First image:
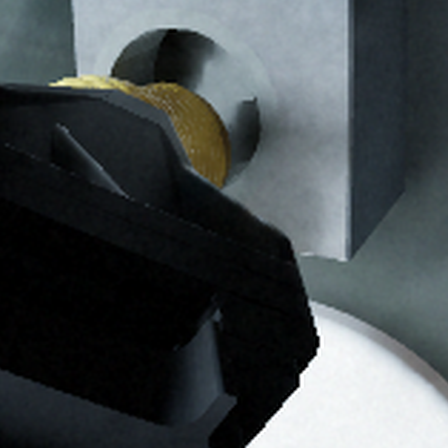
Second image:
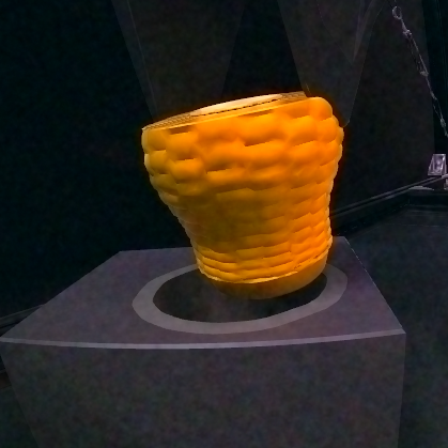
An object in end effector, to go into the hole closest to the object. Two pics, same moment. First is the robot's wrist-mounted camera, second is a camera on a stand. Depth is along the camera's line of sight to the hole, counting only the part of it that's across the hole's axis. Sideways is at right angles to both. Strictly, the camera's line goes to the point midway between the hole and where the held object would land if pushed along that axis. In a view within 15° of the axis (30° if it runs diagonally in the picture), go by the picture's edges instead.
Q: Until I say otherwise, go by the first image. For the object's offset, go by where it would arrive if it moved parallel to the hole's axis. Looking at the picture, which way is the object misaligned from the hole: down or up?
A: Down

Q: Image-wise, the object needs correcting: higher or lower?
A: Higher

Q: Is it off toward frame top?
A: No

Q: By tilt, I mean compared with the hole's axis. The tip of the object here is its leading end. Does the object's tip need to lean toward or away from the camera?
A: It needs to lean away from the camera.

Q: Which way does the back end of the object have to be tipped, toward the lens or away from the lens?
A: Toward the lens

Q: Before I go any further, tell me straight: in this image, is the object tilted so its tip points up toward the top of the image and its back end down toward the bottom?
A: No

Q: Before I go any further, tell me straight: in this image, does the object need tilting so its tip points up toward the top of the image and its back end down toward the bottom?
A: Yes
